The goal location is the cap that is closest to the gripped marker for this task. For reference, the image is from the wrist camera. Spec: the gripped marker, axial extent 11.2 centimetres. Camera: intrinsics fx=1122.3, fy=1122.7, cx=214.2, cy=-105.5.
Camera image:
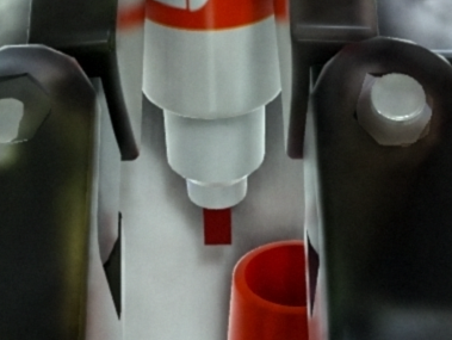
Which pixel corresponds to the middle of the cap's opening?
(296, 274)

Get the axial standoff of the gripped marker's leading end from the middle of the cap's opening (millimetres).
3.2 mm

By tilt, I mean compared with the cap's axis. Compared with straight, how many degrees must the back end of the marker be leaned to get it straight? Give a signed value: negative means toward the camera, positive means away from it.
+4°

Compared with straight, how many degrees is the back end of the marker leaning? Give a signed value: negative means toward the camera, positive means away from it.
-4°

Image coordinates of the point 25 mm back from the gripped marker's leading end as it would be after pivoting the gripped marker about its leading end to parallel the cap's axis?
(212, 40)

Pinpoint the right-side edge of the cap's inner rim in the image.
(348, 273)

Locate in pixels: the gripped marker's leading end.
(218, 237)

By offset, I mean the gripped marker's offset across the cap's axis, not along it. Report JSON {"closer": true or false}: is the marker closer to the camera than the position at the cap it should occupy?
{"closer": false}

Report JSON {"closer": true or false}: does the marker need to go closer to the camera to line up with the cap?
{"closer": true}

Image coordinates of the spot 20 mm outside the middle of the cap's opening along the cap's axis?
(294, 117)

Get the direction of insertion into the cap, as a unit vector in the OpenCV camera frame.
[0.03, 0.96, 0.27]

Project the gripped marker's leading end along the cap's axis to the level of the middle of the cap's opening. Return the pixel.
(219, 261)

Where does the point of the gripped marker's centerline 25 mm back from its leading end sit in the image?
(211, 47)
